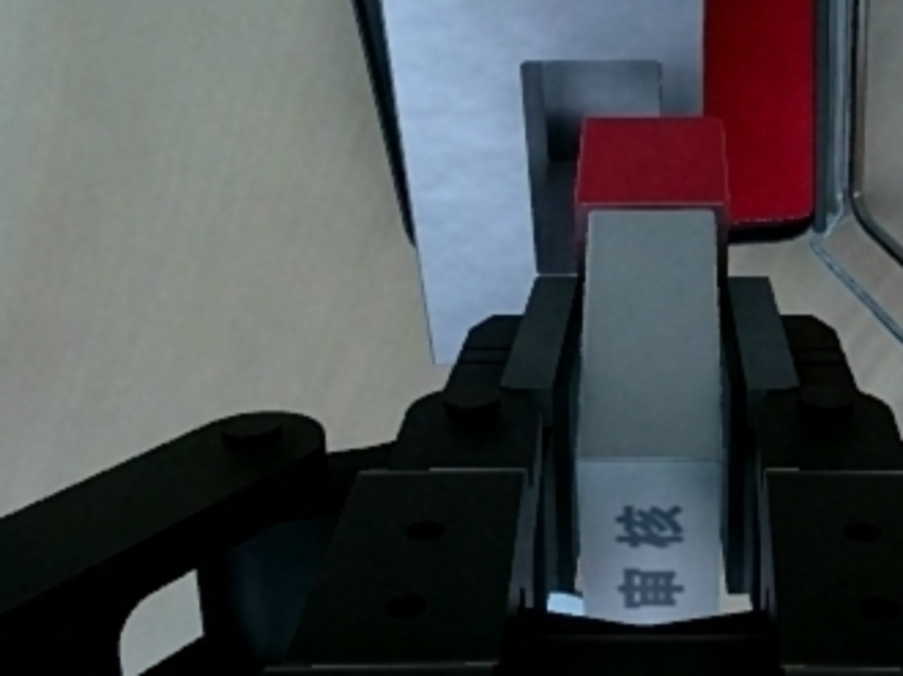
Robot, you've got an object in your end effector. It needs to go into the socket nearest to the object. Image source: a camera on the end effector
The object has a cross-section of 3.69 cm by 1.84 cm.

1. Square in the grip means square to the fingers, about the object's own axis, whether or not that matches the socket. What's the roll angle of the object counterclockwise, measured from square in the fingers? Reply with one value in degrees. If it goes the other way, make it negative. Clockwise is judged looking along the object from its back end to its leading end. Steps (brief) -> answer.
Across its leading end, its midline runs from (587, 234) to (719, 233)
Square in the fingers, that would run from (587, 234) to (719, 233)
So it's rolled about 0°
Answer: 0
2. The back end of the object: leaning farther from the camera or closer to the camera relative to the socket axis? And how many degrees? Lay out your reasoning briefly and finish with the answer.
Leading end at (653, 234)
50 mm back along its center line: (651, 487)
If it were straight, that would be at (656, 509)
The difference has a component of 21.7 px closer to the camera
At about 6.29 px/mm, that's 21.7 / 6.29 = 3.4 mm
Its back end leans asin(3.4 / 50) = 4° that way, so its leading end points farther from the camera
Answer: closer, 4°
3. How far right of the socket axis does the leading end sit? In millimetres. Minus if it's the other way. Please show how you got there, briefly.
Leading end at (653, 234), socket at (594, 174)
Gap along the axis ≈ 14.2 mm
Pushed straight in, it lands at (652, 176)
Its miss has a component of 58.2 px right
Scale that way ≈ 6.8 px/mm
Offset = 58.2 / 6.8 = 8.6 mm
Answer: 8.6
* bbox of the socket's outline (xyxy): [519, 59, 661, 275]
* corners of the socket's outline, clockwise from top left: (519, 60), (660, 59), (661, 274), (536, 275)
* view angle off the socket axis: 34°
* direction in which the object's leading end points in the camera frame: [0.02, -0.55, 0.83]
